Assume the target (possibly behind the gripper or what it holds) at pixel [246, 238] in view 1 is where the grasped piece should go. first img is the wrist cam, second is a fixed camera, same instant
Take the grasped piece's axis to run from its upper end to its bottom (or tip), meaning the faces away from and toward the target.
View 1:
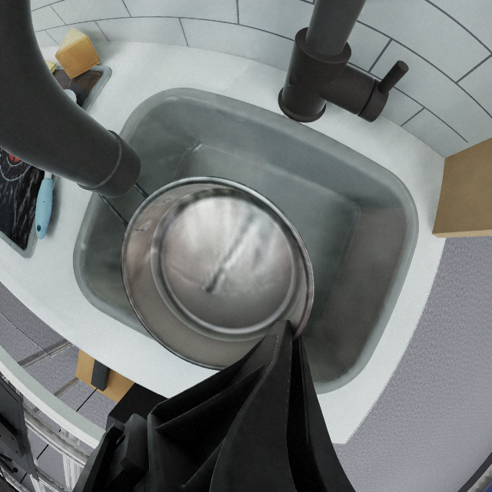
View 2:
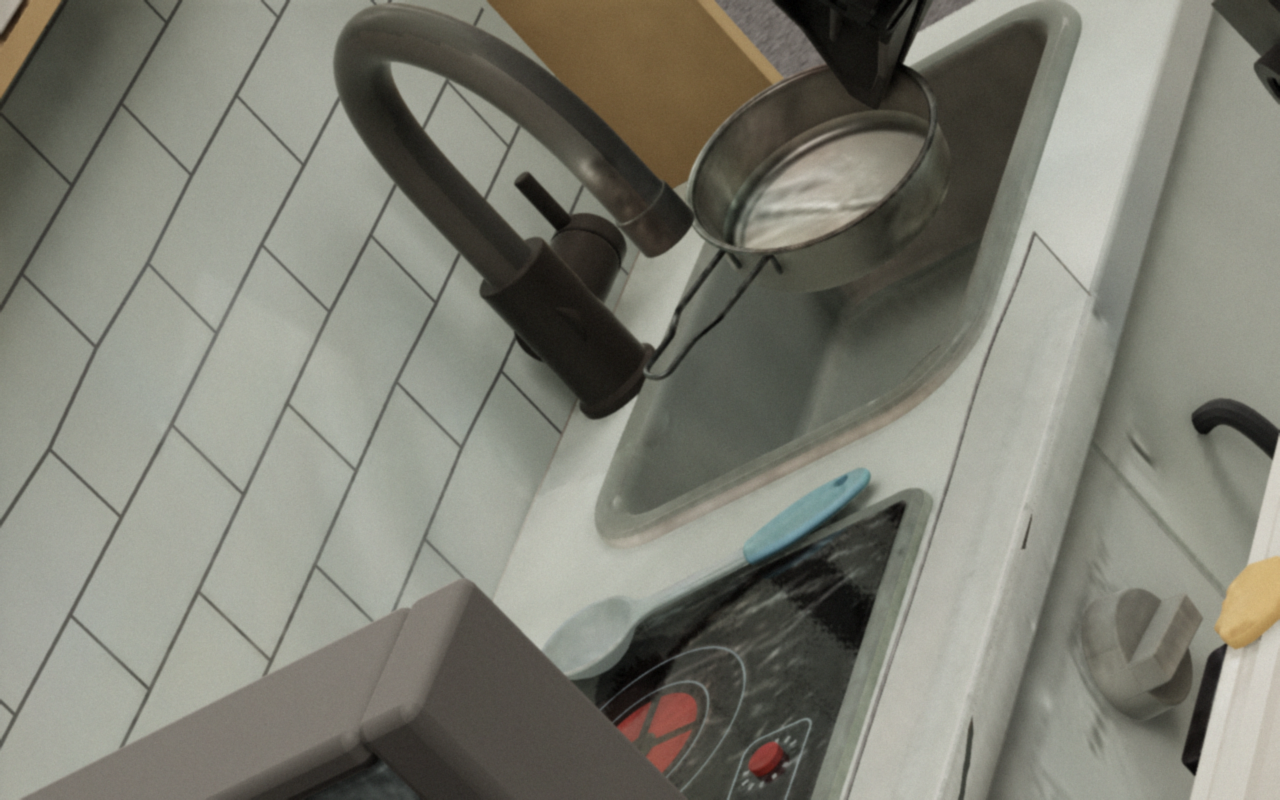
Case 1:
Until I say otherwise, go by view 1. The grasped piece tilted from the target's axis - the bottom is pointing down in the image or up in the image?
up

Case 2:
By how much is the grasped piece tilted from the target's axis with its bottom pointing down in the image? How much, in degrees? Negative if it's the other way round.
-12.8

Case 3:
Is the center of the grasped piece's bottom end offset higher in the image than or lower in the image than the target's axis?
lower

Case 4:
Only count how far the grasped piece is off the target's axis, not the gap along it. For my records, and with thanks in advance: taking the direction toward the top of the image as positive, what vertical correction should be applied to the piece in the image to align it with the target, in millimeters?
+17.5 mm

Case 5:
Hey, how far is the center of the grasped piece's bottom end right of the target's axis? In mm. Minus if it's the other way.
-13.5

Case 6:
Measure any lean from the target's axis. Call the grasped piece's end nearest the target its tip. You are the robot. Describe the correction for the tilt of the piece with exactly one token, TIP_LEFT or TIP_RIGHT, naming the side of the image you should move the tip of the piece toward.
TIP_LEFT

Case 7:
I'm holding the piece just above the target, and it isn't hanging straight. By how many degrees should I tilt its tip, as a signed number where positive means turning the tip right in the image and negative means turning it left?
-13.4°

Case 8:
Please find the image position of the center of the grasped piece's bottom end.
(222, 268)

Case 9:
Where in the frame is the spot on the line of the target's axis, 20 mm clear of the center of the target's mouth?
(246, 236)

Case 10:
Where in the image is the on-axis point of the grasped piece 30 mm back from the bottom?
(201, 288)

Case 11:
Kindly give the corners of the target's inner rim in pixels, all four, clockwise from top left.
(154, 89), (419, 197), (340, 393), (73, 281)

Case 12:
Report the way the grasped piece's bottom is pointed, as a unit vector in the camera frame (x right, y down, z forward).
[0.24, -0.22, 0.95]

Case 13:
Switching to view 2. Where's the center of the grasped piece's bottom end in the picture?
(841, 209)

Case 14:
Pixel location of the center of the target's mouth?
(833, 258)

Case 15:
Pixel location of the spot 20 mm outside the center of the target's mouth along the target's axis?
(799, 220)

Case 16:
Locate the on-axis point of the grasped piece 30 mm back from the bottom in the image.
(808, 151)

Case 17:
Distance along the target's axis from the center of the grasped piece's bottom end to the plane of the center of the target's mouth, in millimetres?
18.6 mm

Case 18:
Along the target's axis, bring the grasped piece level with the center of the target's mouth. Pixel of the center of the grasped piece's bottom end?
(873, 245)

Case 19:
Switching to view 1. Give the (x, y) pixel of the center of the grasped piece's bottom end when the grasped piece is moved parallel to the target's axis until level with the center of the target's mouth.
(225, 265)
